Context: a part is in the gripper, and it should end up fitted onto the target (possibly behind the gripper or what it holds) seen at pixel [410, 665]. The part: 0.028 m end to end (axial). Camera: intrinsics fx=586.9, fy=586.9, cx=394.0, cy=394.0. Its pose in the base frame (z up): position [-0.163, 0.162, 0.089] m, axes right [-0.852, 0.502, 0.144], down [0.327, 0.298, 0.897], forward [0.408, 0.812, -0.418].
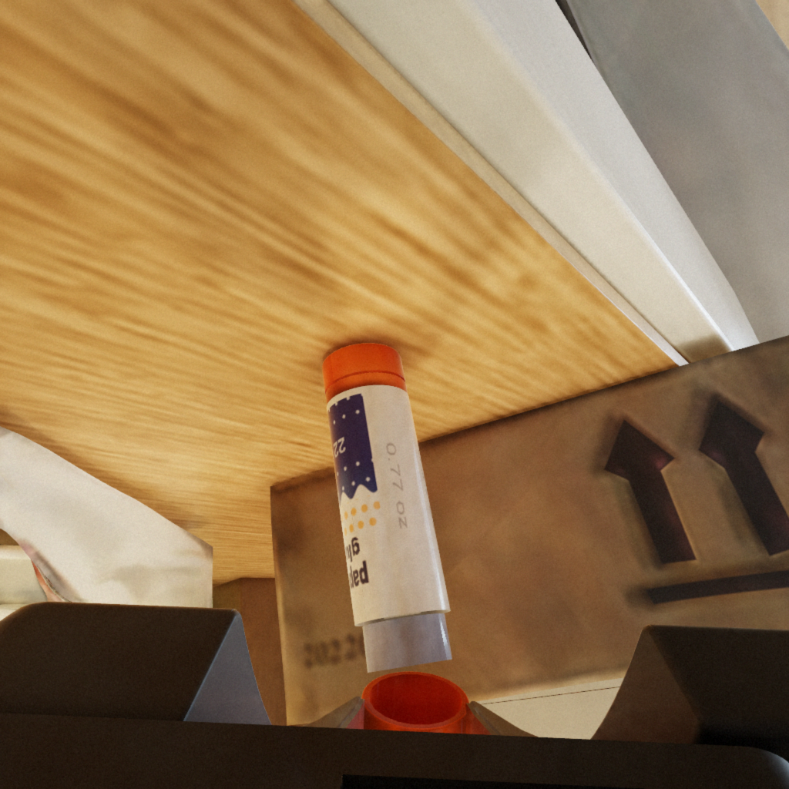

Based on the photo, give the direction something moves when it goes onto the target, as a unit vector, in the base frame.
[0.00, 0.00, -1.00]
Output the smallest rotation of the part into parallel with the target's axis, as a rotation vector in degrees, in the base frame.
[17, -23, 0]
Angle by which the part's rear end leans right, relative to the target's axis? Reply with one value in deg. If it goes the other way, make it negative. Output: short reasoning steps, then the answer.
Leading end at (415, 697)
10 mm back along its center line: (413, 736)
If it were straight, that would be at (422, 743)
The difference has a component of 7.6 px left
At about 4.06 px/mm, that's 7.6 / 4.06 = 1.9 mm
Its rear end leans asin(1.9 / 10) = 11° that way, so its leading end points right
Final answer: -11
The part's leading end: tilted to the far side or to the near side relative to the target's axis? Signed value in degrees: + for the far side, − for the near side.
-27
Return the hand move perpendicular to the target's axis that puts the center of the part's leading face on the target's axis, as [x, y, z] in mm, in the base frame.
[0.3, 0.1, 0.0]
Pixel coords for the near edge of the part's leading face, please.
(414, 729)
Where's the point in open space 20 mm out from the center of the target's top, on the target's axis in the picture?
(423, 756)
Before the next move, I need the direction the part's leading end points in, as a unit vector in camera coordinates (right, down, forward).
[0.05, -1.00, -0.02]
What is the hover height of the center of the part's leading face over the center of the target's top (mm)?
7.3
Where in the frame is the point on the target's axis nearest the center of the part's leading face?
(414, 697)
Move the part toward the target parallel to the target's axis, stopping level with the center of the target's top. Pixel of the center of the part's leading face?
(410, 665)
